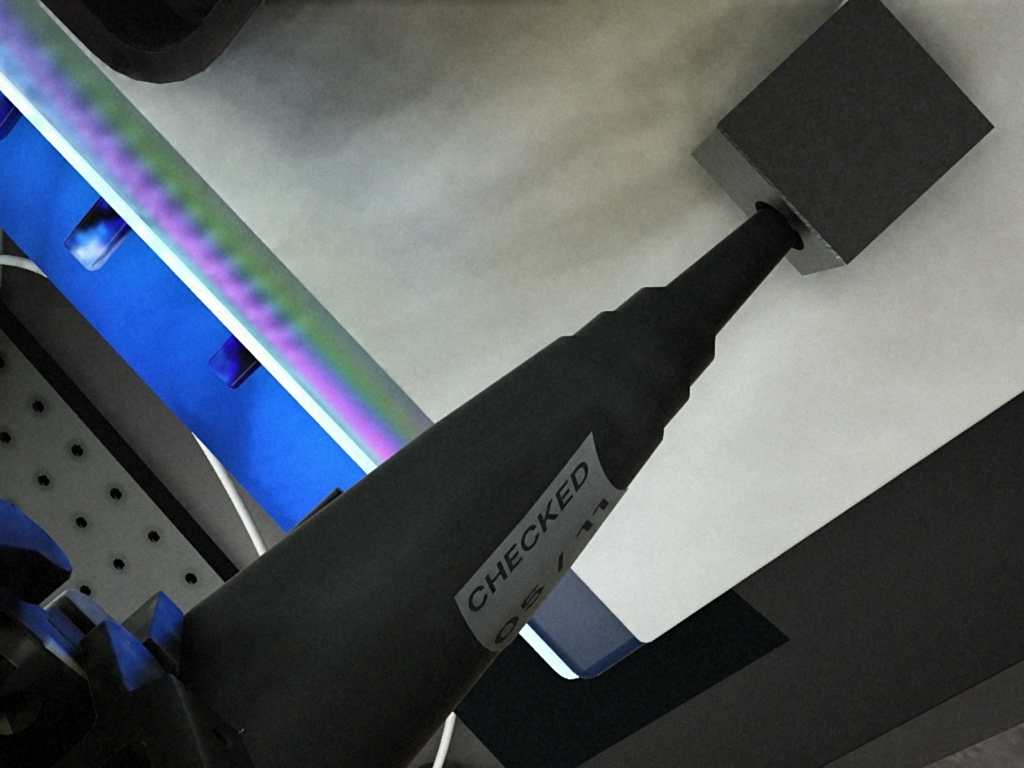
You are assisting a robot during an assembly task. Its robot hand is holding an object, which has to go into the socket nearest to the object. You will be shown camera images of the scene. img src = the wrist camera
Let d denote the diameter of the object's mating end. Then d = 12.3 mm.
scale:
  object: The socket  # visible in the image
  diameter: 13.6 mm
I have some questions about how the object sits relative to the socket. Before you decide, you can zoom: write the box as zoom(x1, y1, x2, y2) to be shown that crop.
zoom(640, 180, 840, 380)
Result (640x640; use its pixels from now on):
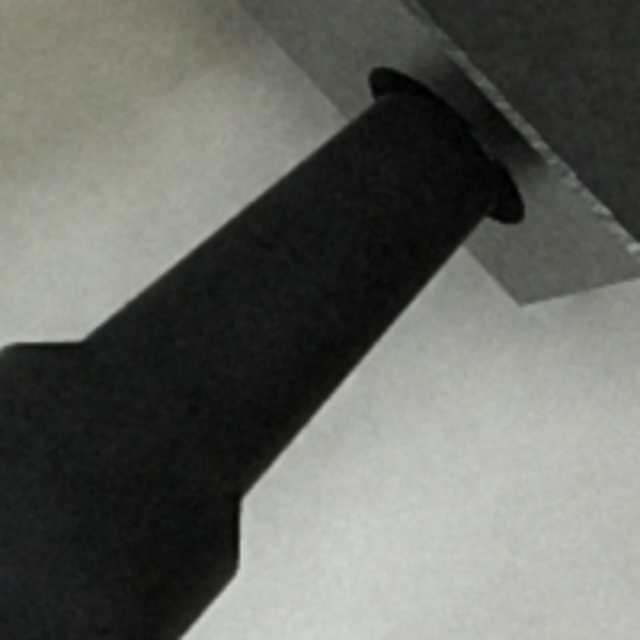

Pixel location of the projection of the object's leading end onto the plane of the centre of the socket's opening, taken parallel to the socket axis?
(451, 139)

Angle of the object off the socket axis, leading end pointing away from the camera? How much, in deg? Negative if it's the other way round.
+12.2

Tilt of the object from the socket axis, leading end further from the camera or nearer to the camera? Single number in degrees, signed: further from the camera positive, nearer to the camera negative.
+12.2

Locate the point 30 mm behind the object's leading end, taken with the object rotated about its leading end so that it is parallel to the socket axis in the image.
(87, 480)

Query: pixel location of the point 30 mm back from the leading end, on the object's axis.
(110, 467)

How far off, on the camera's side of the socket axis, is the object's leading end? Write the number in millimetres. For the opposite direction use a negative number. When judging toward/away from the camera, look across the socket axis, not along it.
+2

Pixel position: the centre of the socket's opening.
(445, 146)

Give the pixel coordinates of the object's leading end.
(435, 154)

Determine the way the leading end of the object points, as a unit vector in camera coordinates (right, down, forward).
[0.72, -0.67, 0.19]
